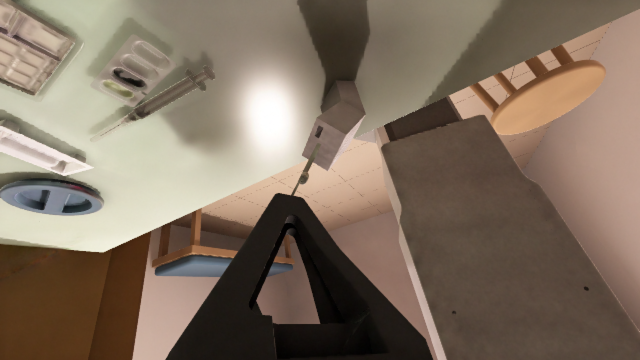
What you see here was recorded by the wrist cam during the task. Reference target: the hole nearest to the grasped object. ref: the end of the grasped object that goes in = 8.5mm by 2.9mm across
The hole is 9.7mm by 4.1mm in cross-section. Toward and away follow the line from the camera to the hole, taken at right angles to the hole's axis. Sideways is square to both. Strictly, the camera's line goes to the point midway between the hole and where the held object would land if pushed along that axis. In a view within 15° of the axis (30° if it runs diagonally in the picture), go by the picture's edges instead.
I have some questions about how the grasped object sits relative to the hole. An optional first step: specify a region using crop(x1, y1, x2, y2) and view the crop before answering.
crop(260, 70, 360, 170)
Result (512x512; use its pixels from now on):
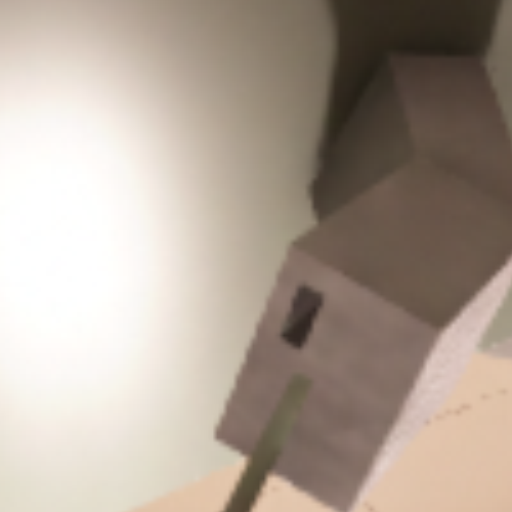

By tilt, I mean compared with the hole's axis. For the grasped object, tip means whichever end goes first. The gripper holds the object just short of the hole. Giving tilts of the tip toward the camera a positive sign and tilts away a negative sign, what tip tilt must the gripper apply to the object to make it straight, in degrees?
+5°

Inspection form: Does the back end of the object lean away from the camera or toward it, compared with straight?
The back end leans 5° toward the camera.

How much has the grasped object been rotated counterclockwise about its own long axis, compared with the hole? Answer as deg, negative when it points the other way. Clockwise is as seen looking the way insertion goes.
-1

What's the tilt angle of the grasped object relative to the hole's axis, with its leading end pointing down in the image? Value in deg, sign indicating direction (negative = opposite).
-10

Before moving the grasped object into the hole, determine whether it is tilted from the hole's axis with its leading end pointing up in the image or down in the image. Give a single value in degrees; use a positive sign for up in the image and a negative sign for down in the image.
+10

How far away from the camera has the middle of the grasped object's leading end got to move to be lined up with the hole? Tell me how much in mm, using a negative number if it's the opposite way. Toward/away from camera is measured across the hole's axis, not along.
+2.5
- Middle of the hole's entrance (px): (301, 317)
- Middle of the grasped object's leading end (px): (300, 385)
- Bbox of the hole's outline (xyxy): [278, 282, 325, 350]
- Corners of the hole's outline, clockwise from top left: (301, 282), (325, 296), (301, 350), (278, 337)
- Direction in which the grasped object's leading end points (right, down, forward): [0.22, -0.57, 0.79]
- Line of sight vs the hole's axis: 31°
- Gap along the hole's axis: 16.1 mm
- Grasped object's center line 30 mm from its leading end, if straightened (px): (198, 479)
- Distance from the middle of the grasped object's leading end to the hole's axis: 7.7 mm
